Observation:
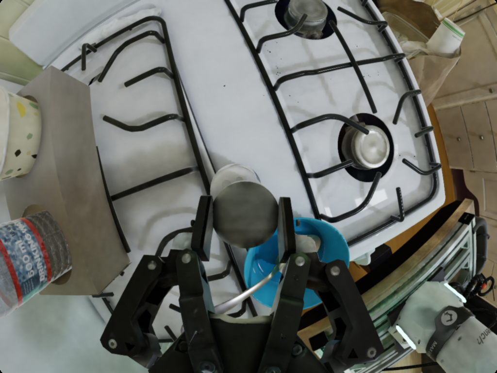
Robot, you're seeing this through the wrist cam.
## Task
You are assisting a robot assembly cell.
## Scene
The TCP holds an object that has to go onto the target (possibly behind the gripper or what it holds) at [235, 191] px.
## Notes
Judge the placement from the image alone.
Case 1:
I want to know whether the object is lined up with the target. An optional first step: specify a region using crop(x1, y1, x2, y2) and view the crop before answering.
crop(190, 150, 310, 270)
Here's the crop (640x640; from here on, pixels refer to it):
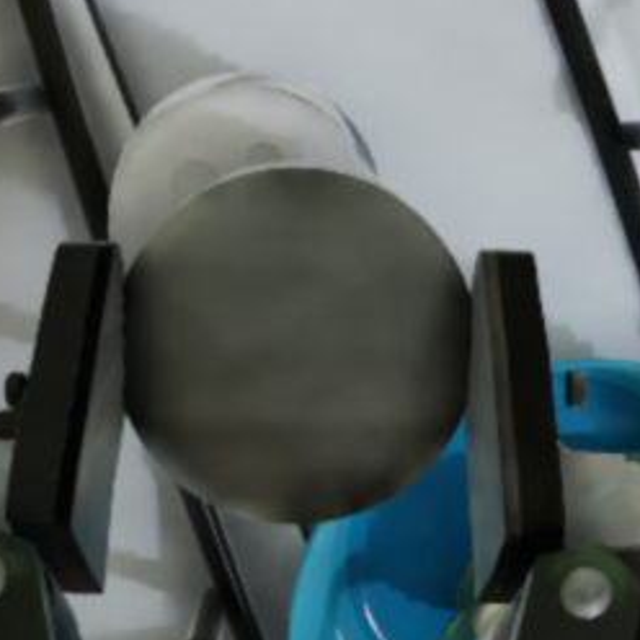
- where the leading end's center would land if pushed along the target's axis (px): x=295, y=308
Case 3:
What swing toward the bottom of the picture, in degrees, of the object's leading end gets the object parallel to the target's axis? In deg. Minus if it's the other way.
-0.8
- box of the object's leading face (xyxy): [127, 160, 463, 489]
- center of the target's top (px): x=240, y=222
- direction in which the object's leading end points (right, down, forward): [-0.01, -0.09, 1.00]
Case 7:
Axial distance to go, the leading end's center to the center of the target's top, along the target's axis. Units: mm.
Can't tell exactly from nearly end-on: probably 3 to 21 mm. A look from the side would settle it.
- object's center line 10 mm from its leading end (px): x=294, y=347
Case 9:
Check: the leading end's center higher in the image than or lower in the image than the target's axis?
lower
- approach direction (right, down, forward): [-0.01, -0.10, 0.99]
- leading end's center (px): x=295, y=330
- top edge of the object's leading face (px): x=295, y=160
